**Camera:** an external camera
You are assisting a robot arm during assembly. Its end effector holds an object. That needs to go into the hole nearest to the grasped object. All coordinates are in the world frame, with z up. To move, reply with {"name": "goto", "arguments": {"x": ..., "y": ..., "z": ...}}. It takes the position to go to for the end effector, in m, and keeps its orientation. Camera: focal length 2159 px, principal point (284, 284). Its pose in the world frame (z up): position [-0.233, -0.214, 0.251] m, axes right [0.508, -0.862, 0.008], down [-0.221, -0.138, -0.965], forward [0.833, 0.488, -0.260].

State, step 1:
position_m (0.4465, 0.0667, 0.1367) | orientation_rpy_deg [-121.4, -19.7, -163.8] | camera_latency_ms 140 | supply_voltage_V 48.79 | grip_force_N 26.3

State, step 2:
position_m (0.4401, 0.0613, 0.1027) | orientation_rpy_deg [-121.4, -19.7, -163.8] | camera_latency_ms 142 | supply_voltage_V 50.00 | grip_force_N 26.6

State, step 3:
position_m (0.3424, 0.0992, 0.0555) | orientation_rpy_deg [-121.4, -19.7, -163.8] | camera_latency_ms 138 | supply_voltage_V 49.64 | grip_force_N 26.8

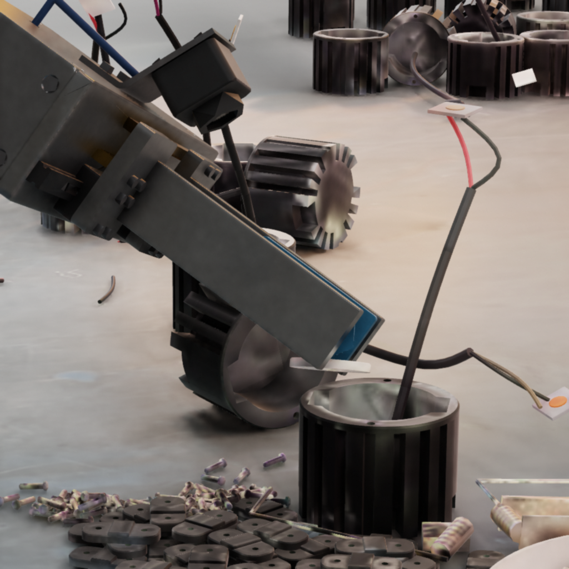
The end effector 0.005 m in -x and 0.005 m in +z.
{"name": "goto", "arguments": {"x": 0.3374, "y": 0.0992, "z": 0.0605}}

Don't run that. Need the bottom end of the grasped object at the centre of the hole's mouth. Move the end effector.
{"name": "goto", "arguments": {"x": 0.3478, "y": 0.0842, "z": 0.0461}}
